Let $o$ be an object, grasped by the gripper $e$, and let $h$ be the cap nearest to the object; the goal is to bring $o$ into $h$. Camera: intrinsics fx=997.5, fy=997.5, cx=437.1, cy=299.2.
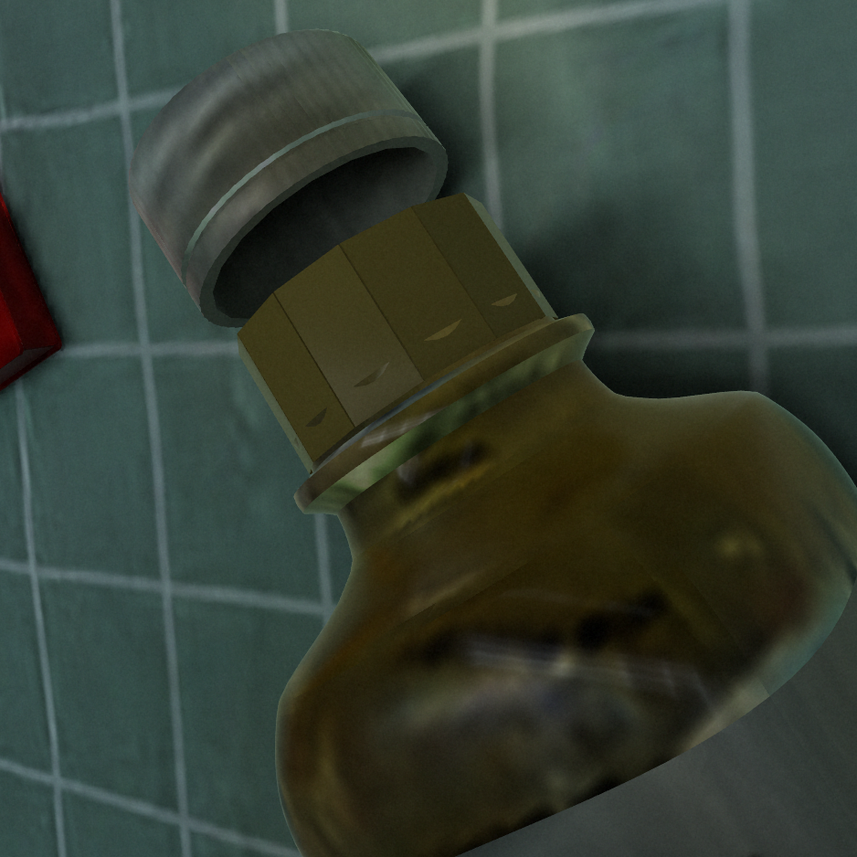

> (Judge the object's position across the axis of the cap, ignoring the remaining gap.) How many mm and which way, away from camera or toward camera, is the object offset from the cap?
13.9 mm toward the camera.
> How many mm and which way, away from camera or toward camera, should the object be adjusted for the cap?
13.9 mm away from the camera.
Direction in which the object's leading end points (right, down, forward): [-0.53, -0.83, 0.19]
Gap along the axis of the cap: 12.6 mm
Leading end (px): [360, 277]
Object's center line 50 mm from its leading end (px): [582, 633]
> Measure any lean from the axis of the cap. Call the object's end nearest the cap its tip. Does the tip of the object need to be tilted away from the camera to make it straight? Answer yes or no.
yes
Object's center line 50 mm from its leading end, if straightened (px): [605, 622]
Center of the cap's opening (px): [329, 237]
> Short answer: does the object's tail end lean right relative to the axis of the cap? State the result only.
No
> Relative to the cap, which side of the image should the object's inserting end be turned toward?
Left
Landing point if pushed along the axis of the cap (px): [307, 202]
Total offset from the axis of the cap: 13.9 mm
